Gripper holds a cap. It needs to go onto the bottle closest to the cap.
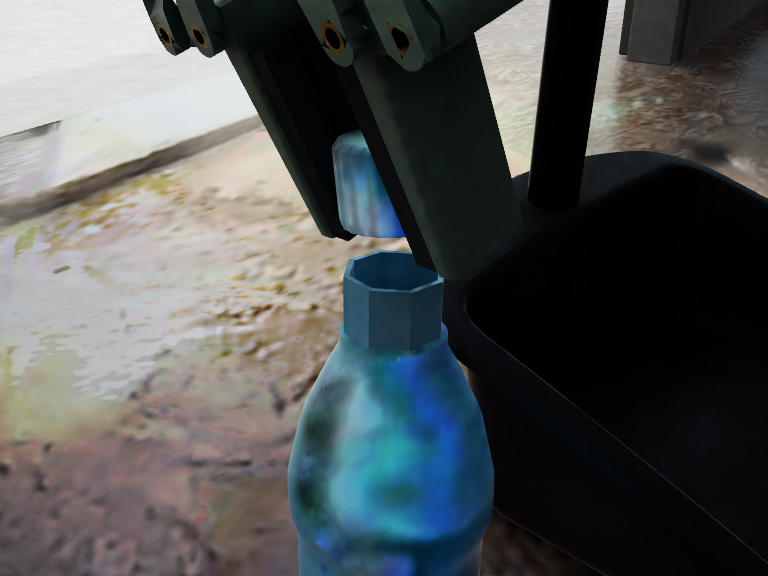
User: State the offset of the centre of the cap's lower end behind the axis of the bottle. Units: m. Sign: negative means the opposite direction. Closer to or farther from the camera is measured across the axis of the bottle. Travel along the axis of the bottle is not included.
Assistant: -0.0101
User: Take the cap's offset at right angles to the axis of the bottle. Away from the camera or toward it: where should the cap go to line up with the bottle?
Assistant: Away from it
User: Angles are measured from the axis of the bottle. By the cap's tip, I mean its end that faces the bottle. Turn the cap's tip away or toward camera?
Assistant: away
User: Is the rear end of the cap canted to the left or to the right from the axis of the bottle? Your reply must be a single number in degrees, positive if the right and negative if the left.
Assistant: -7
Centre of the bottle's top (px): [394, 270]
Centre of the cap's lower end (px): [408, 216]
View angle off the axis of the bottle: 65 degrees
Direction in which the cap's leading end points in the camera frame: [0.11, 0.93, 0.36]
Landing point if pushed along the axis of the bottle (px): [406, 288]
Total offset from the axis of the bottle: 0.0105 m
